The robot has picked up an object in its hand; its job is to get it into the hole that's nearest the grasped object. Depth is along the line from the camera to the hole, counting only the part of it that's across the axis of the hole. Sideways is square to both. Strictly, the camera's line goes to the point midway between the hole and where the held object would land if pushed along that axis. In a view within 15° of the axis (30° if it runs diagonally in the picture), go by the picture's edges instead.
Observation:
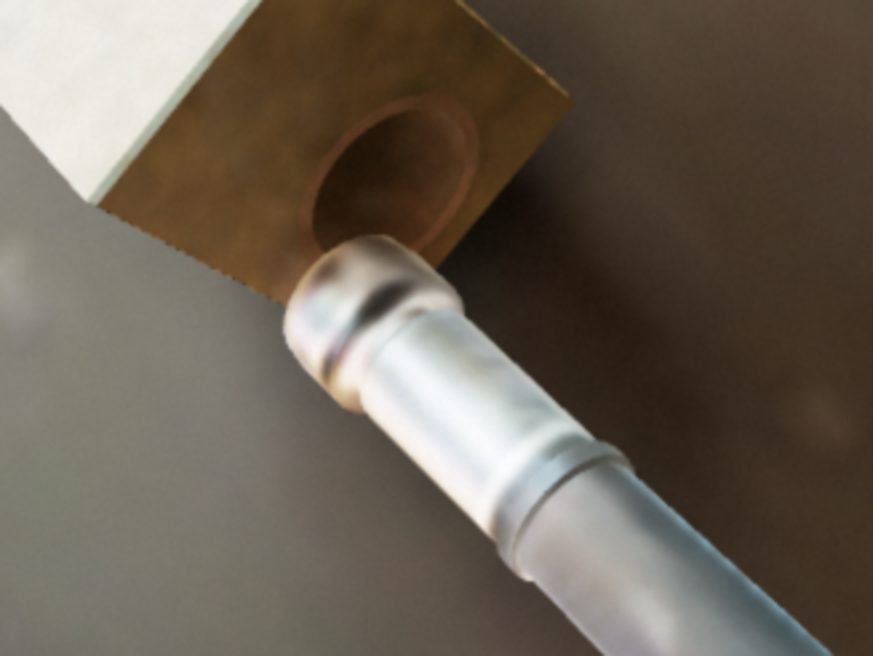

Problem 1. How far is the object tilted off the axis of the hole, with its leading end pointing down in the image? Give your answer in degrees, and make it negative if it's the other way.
1
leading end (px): (340, 291)
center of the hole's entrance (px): (390, 189)
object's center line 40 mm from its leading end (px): (648, 590)
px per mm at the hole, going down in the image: 11.8
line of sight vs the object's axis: 52°
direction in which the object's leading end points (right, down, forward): [-0.59, -0.56, 0.58]
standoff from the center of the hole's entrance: 1.3 mm
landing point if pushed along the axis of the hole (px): (332, 283)
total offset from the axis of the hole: 9.8 mm
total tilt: 1°
